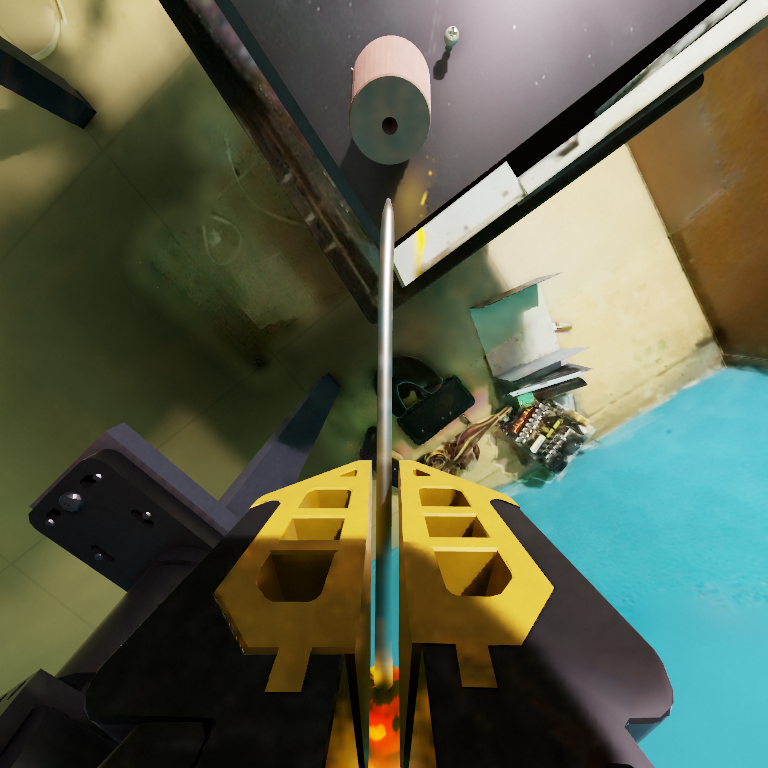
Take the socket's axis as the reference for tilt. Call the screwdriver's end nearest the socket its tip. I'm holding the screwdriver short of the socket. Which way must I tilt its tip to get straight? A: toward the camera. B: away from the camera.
B
